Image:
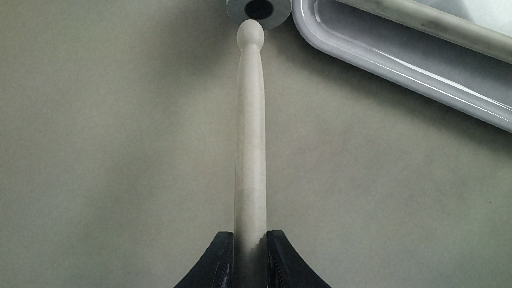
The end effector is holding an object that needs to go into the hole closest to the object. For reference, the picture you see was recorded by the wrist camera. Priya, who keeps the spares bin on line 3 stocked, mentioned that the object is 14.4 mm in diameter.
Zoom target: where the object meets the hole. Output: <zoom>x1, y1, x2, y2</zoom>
<zoom>200, 0, 330, 130</zoom>
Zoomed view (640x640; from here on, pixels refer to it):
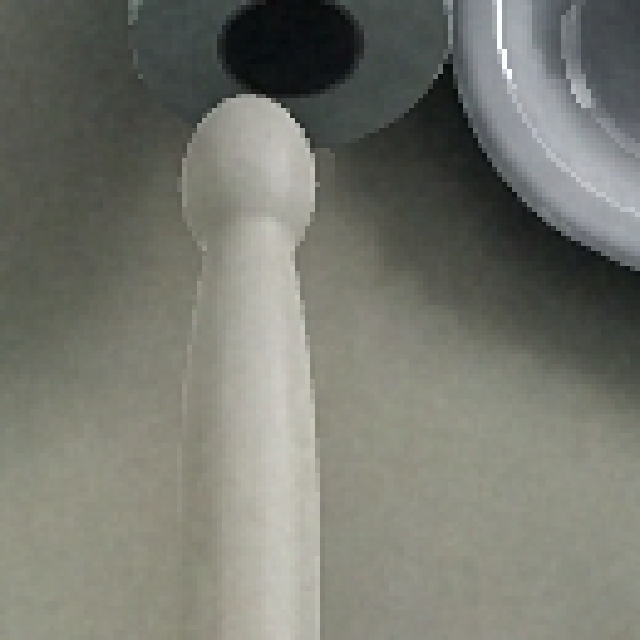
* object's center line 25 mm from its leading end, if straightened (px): [249, 313]

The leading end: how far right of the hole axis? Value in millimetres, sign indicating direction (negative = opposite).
-4.8

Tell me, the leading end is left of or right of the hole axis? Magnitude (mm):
4.8 mm left
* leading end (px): [248, 108]
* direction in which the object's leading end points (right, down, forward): [0.00, -0.96, 0.27]

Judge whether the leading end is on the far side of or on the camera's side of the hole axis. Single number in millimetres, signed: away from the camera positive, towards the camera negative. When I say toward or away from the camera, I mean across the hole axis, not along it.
-3.1

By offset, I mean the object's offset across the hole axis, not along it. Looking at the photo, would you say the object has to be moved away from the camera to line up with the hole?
Yes
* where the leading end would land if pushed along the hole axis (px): [248, 28]
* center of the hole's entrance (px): [290, 48]
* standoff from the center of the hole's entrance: 10.4 mm
